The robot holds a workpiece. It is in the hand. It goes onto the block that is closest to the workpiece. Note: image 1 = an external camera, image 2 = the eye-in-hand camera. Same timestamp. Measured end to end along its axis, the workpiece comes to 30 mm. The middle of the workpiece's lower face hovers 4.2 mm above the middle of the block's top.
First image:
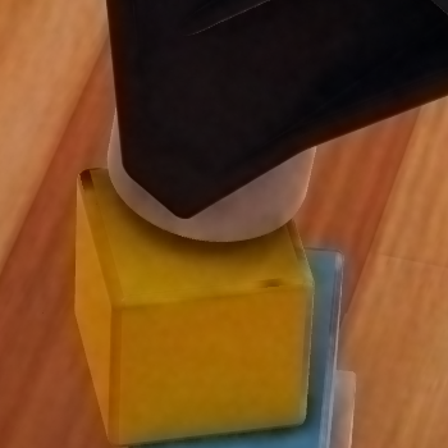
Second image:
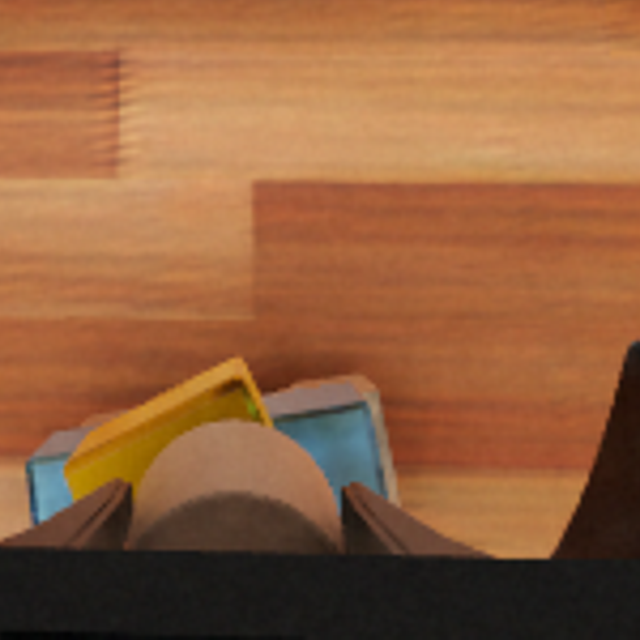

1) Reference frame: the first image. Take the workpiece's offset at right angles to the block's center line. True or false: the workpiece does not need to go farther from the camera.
True

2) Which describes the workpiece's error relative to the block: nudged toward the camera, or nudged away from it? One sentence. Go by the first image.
It's nudged away from the camera.

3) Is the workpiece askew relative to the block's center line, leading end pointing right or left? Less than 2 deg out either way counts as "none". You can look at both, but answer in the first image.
Left

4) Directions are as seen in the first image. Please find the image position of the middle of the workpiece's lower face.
(206, 174)

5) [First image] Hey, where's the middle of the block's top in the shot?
(194, 222)

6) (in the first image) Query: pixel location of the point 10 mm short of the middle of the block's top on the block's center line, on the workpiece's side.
(197, 170)

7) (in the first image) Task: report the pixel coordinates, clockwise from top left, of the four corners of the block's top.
(75, 165), (272, 144), (316, 280), (113, 303)

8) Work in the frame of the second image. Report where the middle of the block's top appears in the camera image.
(194, 522)

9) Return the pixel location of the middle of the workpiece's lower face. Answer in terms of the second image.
(235, 530)

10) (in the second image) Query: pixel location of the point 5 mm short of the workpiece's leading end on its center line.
(235, 545)

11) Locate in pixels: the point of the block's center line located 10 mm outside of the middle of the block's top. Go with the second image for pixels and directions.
(191, 540)

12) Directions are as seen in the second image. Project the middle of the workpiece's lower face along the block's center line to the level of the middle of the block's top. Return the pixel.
(235, 523)

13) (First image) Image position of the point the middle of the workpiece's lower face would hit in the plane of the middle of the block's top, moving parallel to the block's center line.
(205, 196)

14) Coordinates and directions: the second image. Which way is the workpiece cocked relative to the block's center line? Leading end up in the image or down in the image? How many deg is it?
Up, 7 deg

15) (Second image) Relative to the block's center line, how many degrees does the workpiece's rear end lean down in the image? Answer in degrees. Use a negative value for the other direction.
7
